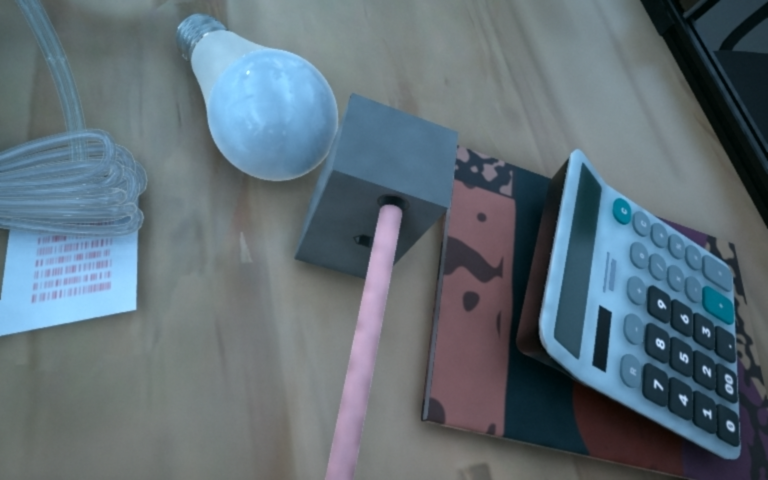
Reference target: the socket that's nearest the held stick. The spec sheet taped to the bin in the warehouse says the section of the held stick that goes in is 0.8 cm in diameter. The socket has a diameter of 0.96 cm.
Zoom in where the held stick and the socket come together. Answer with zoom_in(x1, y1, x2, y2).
zoom_in(320, 180, 450, 310)
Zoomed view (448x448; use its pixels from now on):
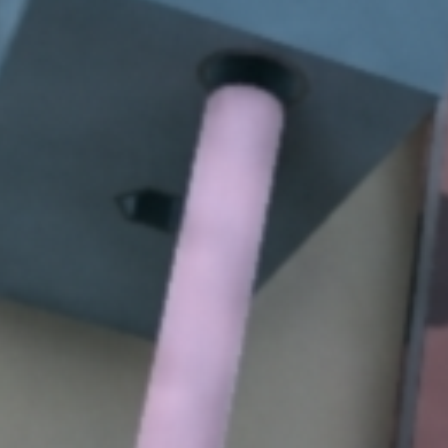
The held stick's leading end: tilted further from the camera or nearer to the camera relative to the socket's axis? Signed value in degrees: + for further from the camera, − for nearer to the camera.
-11
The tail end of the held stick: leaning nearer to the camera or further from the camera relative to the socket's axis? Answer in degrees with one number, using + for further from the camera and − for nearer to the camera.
11
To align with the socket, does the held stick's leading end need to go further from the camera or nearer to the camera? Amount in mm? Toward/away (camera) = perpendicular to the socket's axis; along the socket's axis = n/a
0 mm
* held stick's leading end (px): (248, 94)
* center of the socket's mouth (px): (252, 80)
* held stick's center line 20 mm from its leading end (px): (212, 277)
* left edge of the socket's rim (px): (206, 72)
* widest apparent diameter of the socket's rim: 92 px
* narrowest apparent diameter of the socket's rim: 49 px
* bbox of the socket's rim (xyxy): [207, 53, 298, 105]
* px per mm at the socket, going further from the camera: 5.1
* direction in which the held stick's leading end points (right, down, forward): [0.18, -0.94, 0.29]
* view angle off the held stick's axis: 69°
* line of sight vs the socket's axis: 58°
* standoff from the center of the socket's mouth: 2 mm
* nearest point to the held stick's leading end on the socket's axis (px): (250, 93)
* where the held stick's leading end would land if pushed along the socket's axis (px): (250, 81)
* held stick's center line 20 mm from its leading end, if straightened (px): (217, 265)
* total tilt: 11°
